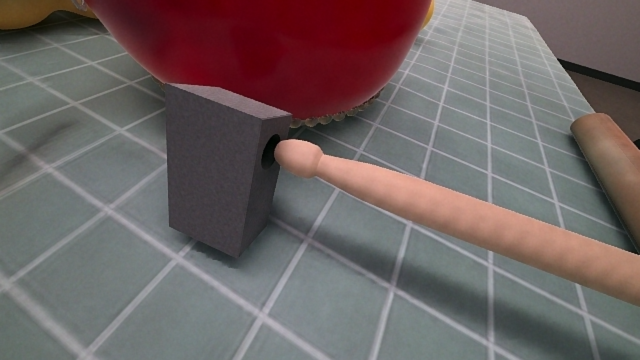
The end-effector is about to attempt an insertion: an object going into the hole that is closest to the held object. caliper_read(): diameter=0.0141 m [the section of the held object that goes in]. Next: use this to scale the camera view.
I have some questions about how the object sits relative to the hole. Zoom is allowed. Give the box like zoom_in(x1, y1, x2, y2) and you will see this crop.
zoom_in(240, 100, 410, 270)
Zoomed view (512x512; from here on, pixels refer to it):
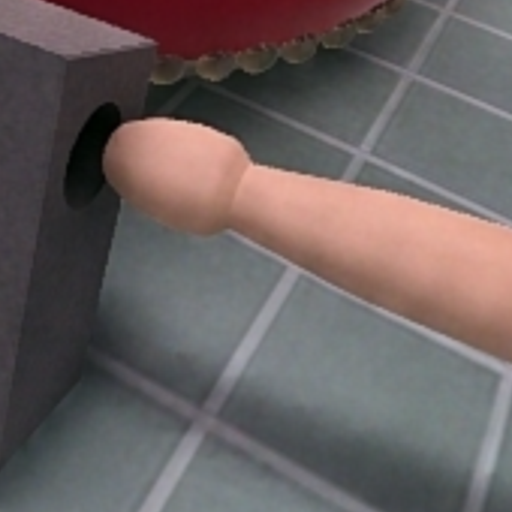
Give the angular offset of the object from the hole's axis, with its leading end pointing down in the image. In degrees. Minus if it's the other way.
1
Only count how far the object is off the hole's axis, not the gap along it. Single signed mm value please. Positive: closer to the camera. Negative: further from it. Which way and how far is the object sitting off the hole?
-2.8
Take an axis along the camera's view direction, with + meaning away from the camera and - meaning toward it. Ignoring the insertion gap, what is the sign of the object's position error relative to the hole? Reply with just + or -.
+
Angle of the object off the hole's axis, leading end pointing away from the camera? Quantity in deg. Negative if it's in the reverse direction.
0
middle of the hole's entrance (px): [94, 157]
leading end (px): [111, 149]
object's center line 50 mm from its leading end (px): [476, 282]
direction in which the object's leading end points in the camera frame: [-0.93, -0.35, 0.12]
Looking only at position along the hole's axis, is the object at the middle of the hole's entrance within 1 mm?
yes
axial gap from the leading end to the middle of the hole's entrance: 0.7 mm
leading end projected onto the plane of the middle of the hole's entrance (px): [107, 148]
